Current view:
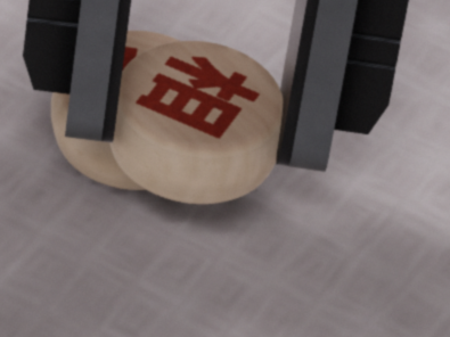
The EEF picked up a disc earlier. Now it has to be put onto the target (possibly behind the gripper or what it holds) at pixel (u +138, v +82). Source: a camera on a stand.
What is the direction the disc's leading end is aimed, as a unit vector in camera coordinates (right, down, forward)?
[-0.08, 0.77, 0.64]

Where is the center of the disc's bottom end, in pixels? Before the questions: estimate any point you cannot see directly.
[191, 149]

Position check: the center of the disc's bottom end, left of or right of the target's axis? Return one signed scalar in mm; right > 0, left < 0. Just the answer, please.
8.2

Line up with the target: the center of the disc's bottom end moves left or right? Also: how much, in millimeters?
Left, 8.2 mm

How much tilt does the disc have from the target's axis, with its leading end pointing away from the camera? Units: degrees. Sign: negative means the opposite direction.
-3

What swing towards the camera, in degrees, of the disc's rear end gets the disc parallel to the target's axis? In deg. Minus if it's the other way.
3

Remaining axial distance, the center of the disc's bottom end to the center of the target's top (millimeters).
2.7 mm

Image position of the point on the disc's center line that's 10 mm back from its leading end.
[200, 97]

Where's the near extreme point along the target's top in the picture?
[133, 141]

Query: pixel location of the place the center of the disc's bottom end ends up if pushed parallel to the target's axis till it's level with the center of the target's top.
[190, 163]

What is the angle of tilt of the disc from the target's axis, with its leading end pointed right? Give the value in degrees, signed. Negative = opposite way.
-3

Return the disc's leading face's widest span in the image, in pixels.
169 px

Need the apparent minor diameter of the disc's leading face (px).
114 px

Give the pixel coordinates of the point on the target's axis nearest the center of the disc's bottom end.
[139, 69]

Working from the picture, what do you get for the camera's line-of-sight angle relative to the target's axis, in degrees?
45°

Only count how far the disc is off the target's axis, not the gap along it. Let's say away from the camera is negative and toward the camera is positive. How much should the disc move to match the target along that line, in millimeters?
-14.9 mm
